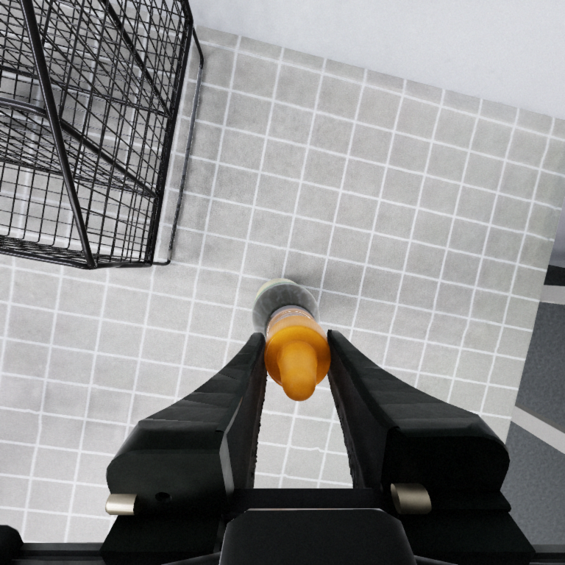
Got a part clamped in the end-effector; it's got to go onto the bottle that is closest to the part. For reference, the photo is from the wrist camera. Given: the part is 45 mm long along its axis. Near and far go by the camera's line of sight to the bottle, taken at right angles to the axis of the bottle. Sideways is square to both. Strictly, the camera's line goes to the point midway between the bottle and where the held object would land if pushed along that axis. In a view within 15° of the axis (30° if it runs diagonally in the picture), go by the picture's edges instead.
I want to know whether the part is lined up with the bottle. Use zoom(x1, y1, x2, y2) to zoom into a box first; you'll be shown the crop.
zoom(240, 280, 360, 400)
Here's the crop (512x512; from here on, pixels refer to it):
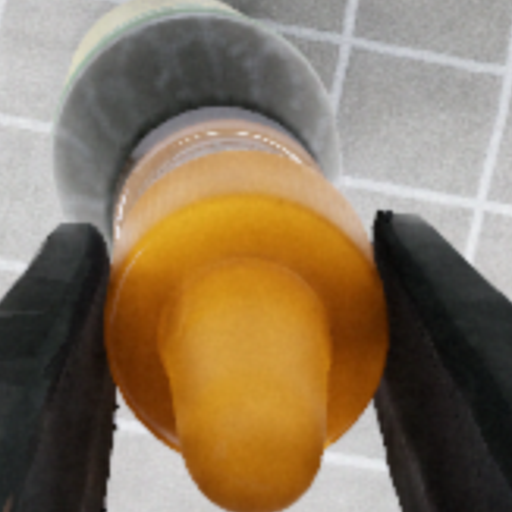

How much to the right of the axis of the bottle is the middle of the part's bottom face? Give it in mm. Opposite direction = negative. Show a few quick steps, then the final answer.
Leading end at (242, 277), bottle at (229, 237)
Gap along the axis ≈ 17.5 mm
Pushed straight on, it lands at (226, 235)
Its miss has a component of 2.4 px to the left
Scale that way ≈ 7.25 px/mm
Offset = 2.4 / 7.25 = 0.3 mm
Answer: -0.3

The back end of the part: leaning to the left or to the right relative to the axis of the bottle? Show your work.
Leading end at (242, 277)
30 mm back along its center line: (249, 387)
If it were straight, that would be at (285, 385)
The difference has a component of 34.7 px to the left
At about 11.01 px/mm, that's 34.7 / 11.01 = 3.2 mm
Its back end leans asin(3.2 / 30) = 6° that way, so its leading end points to the right
Answer: Left
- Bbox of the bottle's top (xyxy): [135, 144, 321, 329]
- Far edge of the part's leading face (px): (289, 396)
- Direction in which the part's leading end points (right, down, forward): [0.04, -0.07, 1.00]
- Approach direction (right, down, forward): [-0.07, -0.06, 1.00]
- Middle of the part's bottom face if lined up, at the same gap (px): (246, 279)
